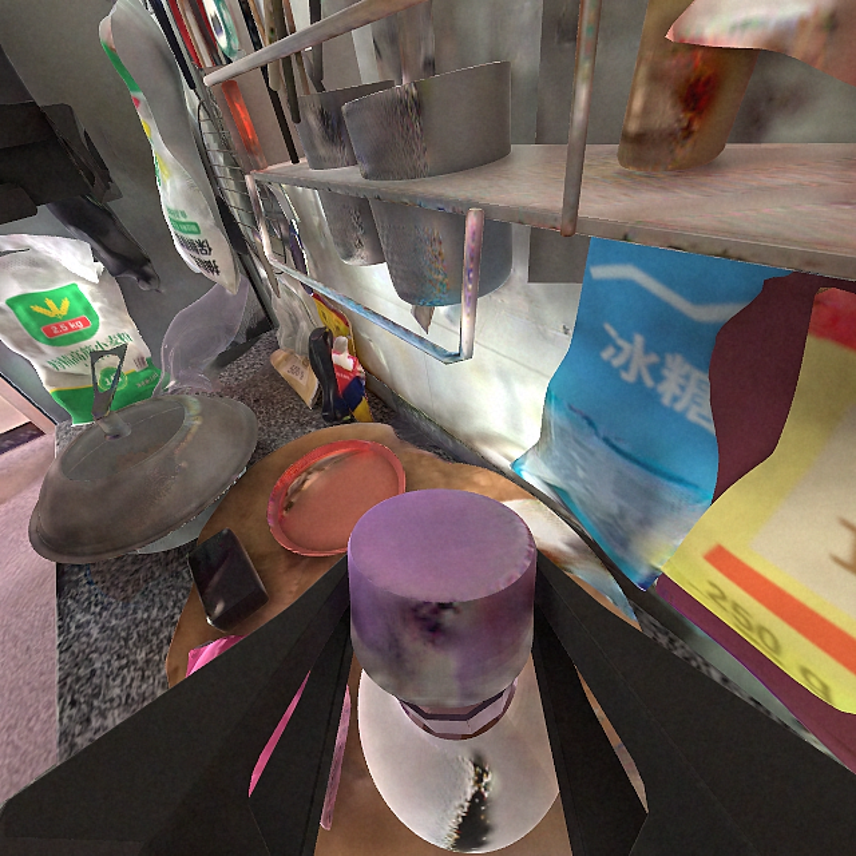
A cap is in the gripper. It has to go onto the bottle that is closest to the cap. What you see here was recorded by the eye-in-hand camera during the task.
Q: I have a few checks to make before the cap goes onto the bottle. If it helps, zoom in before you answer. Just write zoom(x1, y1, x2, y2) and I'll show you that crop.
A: zoom(290, 480, 590, 780)
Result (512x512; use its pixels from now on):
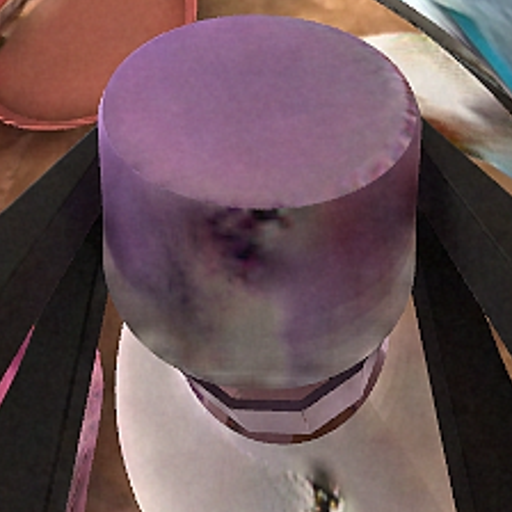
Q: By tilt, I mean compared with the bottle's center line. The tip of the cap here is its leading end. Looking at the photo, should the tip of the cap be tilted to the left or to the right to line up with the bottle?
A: To the right.
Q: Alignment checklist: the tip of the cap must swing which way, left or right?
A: right
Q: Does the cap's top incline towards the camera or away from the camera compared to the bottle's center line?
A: Away
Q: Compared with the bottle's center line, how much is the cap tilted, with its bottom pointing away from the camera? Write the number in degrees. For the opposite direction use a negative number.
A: -22
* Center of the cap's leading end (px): [257, 233]
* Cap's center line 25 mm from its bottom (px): [257, 103]
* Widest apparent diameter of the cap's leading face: 311 px
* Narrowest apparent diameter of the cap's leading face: 259 px
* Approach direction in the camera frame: [0.13, 0.71, 0.69]
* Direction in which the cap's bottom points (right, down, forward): [0.01, 0.94, 0.33]
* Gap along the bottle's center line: 14.8 mm
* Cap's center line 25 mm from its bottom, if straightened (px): [238, 166]
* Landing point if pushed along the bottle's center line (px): [266, 263]
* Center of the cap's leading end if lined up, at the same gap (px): [258, 233]
